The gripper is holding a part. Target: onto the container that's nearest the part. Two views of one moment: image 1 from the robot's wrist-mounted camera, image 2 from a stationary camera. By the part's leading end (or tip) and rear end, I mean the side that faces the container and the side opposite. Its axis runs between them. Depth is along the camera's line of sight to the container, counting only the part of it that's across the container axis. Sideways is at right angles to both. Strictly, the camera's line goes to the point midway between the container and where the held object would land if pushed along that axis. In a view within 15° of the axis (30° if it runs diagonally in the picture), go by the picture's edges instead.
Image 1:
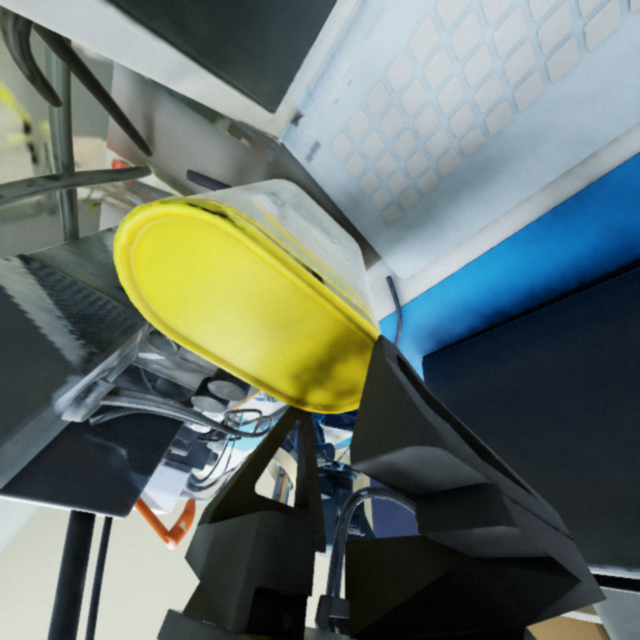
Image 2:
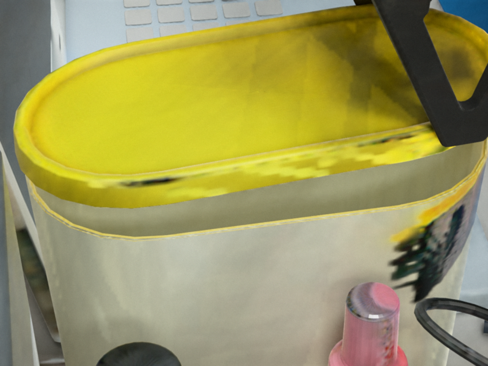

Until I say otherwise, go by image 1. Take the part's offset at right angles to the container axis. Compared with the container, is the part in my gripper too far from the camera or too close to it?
It's too far from the camera.

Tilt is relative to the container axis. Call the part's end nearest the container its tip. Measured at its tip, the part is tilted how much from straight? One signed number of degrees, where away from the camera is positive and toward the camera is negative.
+5°

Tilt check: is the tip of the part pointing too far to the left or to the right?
right

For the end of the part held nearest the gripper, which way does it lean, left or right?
left

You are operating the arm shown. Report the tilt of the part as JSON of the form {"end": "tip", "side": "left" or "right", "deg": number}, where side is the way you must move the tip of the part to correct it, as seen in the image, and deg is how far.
{"end": "tip", "side": "left", "deg": 2}
